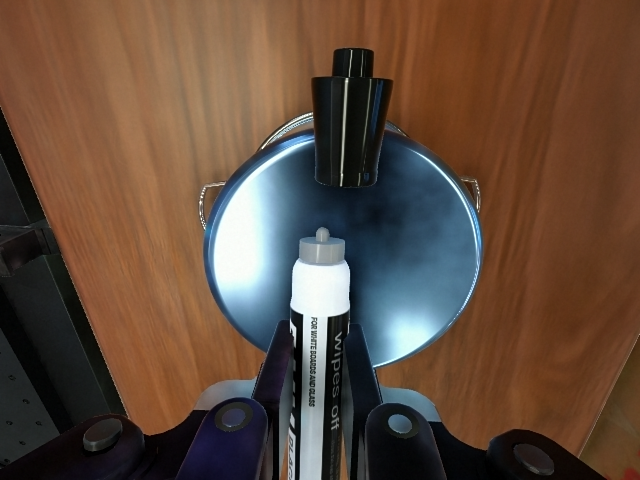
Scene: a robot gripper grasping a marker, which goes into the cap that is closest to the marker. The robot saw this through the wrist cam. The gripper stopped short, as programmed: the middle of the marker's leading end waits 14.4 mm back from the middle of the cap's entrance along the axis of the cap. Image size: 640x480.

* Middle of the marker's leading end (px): (322, 227)
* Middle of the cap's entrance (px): (345, 179)
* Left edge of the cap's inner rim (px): (317, 178)
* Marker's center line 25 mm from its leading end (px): (320, 311)
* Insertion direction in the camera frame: [0.03, -0.91, -0.42]
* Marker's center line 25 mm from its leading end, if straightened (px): (320, 300)
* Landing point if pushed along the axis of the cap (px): (324, 176)

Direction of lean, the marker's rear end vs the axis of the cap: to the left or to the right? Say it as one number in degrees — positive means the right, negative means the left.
1

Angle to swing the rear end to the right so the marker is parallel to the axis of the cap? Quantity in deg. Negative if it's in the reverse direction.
-1

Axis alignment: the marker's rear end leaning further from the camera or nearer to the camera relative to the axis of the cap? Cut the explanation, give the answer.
Nearer

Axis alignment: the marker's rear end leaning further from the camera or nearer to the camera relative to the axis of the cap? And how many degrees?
15 degrees nearer

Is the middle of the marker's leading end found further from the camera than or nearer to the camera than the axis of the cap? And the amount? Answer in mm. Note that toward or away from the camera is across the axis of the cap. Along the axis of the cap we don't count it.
2.8 mm further

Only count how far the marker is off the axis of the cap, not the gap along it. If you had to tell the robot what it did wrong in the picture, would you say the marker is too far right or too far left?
I'd say it's too far left.

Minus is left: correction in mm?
5.3 mm
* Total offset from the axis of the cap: 6.0 mm
